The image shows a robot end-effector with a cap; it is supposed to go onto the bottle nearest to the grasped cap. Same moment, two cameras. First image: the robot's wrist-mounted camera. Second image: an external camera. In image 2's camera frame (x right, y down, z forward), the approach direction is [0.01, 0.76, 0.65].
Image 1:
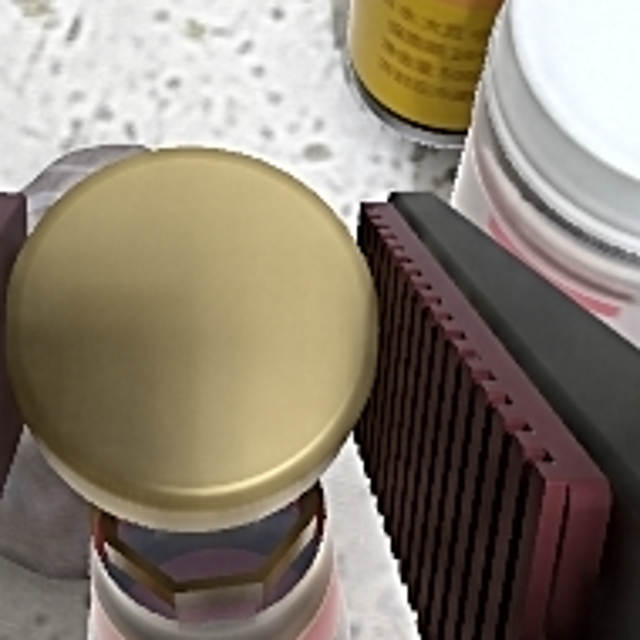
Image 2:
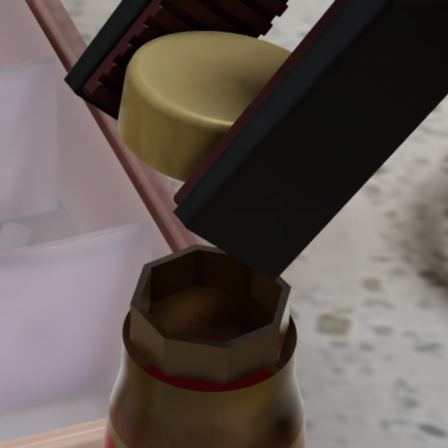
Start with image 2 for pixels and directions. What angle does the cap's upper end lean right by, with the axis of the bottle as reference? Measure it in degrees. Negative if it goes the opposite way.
7
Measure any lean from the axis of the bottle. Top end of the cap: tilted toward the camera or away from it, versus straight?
Away
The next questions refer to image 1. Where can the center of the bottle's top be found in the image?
(205, 486)
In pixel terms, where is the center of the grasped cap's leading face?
(190, 361)
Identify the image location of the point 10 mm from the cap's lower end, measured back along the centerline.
(192, 327)
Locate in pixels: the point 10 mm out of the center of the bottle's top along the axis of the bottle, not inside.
(202, 455)
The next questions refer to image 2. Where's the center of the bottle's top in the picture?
(211, 294)
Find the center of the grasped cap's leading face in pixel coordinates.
(217, 139)
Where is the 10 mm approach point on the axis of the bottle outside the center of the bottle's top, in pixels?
(212, 250)
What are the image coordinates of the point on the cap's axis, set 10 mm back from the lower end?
(226, 86)
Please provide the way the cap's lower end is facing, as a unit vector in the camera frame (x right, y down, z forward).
[-0.11, 0.83, 0.55]
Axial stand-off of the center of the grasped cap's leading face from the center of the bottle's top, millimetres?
34 mm
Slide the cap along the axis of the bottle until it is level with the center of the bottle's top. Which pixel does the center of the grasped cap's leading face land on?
(211, 296)
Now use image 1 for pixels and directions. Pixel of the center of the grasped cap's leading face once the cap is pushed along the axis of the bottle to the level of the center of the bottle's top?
(203, 485)
